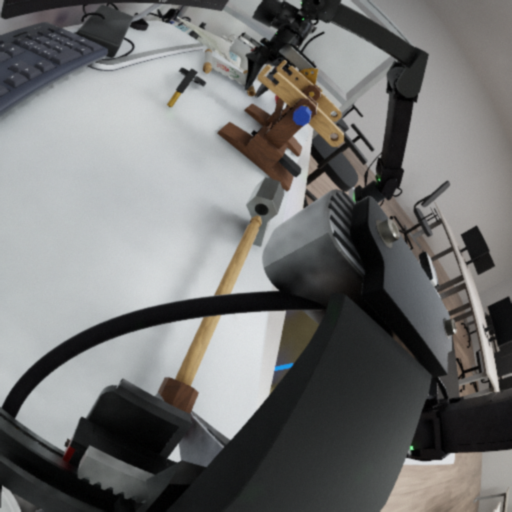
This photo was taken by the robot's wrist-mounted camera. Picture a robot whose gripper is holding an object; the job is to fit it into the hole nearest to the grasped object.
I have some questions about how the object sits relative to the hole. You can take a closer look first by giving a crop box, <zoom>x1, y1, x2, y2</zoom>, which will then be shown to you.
<zoom>210, 170, 310, 270</zoom>
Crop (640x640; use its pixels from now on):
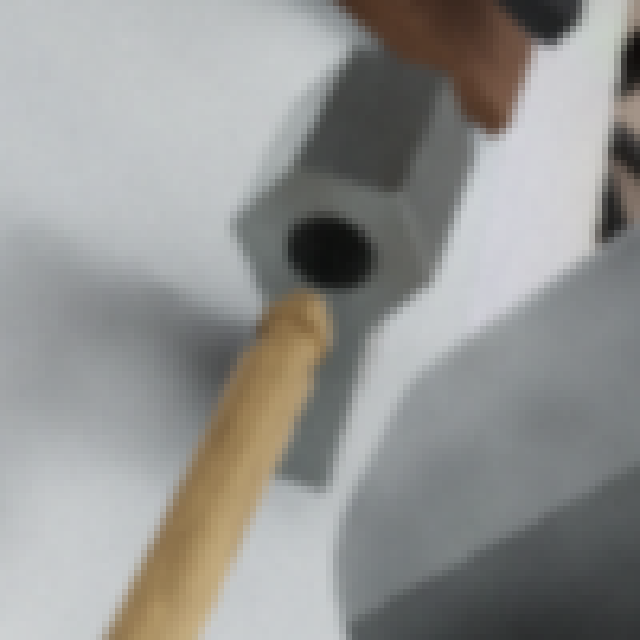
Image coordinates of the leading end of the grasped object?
(307, 305)
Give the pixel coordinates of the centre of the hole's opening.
(330, 253)
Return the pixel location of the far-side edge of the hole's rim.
(316, 286)
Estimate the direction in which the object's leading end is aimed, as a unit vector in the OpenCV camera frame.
[0.29, -0.71, 0.64]
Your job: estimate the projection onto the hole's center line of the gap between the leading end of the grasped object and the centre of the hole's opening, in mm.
5.2 mm
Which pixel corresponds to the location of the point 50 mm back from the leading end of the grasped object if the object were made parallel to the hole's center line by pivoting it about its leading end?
(199, 556)
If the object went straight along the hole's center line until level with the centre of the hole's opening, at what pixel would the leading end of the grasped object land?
(316, 284)
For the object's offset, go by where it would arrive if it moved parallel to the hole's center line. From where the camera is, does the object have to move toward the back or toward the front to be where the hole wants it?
front
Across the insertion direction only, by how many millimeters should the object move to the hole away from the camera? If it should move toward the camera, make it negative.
-6.0 mm
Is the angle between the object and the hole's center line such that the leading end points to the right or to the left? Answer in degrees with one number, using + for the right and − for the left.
1
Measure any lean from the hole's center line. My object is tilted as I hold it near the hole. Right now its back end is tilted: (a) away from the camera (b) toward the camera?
a
